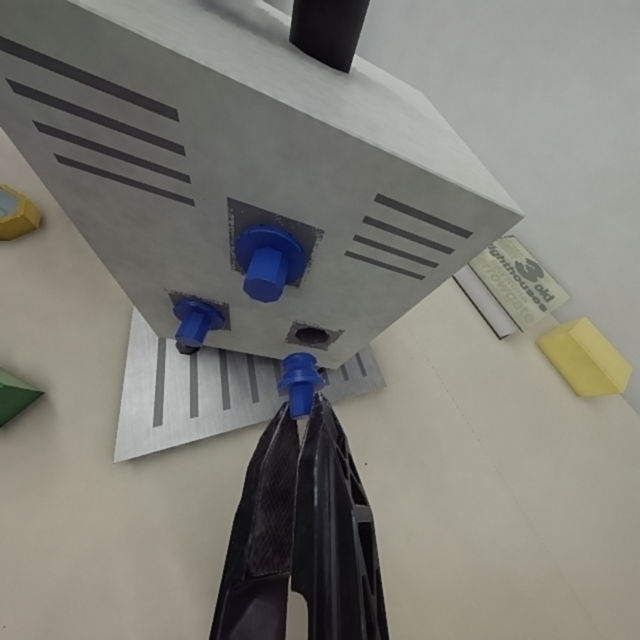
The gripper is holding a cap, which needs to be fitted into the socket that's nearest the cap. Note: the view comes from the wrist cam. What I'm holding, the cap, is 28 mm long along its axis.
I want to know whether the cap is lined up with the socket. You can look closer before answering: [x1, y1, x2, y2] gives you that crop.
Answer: [220, 300, 360, 440]
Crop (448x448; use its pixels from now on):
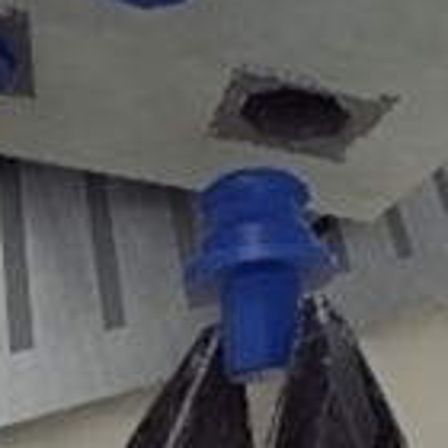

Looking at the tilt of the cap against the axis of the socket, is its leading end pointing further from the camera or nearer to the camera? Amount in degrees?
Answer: further, 2.2°

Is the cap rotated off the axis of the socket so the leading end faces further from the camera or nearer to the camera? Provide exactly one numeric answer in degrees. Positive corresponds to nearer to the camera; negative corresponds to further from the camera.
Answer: -2.2

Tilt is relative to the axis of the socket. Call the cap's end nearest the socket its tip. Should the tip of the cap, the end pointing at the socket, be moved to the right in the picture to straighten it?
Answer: Yes

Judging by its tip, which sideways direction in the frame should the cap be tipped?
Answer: Right

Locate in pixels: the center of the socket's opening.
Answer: (294, 119)

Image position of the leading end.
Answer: (253, 187)

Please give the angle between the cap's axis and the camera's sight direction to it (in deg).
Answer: 66.2°

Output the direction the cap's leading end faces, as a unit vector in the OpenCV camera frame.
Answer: [-0.13, -0.82, 0.55]

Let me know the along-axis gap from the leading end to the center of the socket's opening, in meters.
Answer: 0.0138 m

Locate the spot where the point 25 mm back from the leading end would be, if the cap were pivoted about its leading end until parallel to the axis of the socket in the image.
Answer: (231, 354)

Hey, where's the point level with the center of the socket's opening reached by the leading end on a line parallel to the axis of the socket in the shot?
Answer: (263, 112)

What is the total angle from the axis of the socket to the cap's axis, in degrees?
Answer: 11.4°
